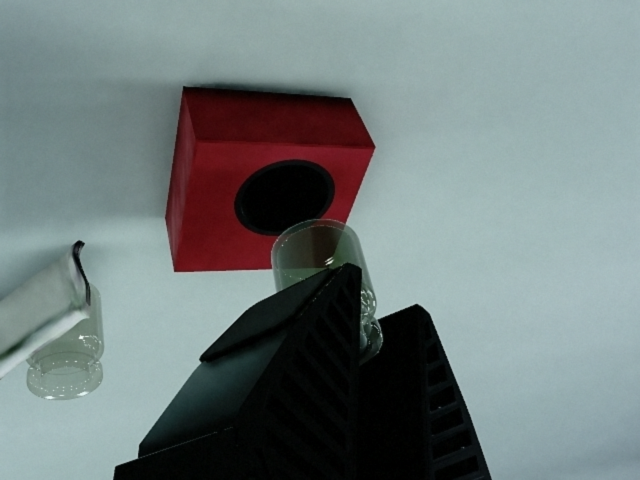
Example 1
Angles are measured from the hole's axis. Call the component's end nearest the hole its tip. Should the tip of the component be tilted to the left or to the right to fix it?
The tip should be tilted to the left.
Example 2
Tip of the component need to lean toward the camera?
Yes
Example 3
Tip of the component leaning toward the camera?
No
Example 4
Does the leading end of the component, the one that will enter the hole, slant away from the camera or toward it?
away
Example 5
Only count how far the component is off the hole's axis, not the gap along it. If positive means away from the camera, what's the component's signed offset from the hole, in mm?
+3.1 mm
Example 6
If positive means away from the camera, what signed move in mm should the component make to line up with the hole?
-3.1 mm
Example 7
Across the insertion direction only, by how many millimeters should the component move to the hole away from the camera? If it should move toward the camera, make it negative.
-3.1 mm
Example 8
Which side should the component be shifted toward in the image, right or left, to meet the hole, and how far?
Left, 2.8 mm
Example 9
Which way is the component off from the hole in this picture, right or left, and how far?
Right, 2.8 mm
